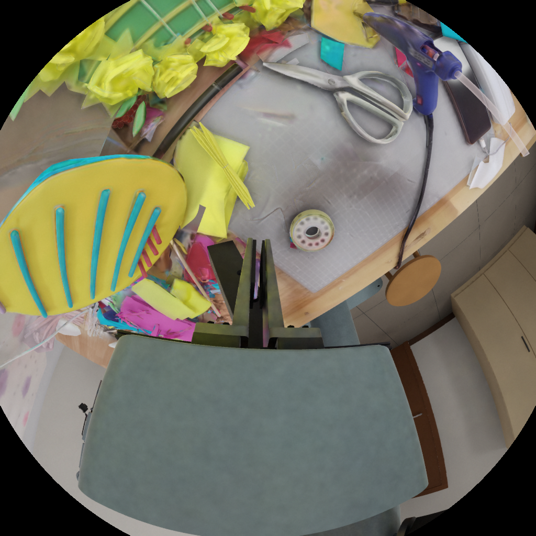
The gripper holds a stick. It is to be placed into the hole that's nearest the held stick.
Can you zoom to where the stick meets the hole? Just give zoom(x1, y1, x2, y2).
zoom(210, 250, 310, 350)
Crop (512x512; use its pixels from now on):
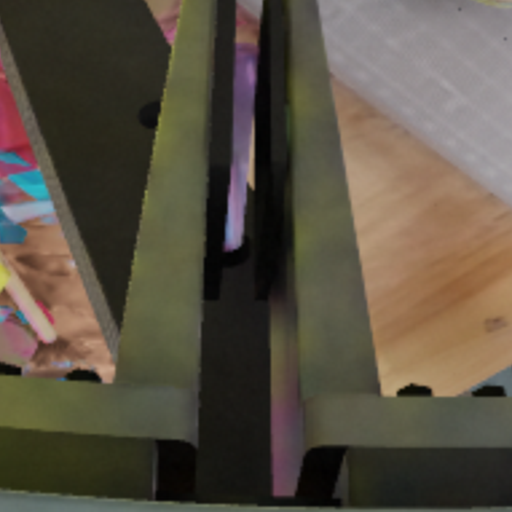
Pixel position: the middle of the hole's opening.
[228, 248]
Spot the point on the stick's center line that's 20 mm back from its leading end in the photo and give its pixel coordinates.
[233, 151]
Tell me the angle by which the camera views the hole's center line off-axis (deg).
41
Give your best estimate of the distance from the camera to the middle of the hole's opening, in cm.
20.4 cm
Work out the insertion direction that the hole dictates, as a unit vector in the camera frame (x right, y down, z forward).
[-0.03, 0.76, 0.65]
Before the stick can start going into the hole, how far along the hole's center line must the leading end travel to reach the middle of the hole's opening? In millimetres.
3.4 mm
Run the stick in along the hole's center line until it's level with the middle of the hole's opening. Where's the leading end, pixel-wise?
[226, 254]
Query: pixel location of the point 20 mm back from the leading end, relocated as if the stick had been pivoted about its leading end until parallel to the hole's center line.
[223, 167]
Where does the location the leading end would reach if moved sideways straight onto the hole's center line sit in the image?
[228, 237]
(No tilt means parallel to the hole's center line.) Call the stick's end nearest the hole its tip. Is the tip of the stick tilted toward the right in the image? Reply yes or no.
no
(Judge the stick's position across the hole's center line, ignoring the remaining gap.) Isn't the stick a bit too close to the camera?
Yes
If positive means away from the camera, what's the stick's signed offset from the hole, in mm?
-1.5 mm
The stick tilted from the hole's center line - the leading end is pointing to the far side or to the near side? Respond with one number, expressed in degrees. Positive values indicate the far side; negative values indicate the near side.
-14
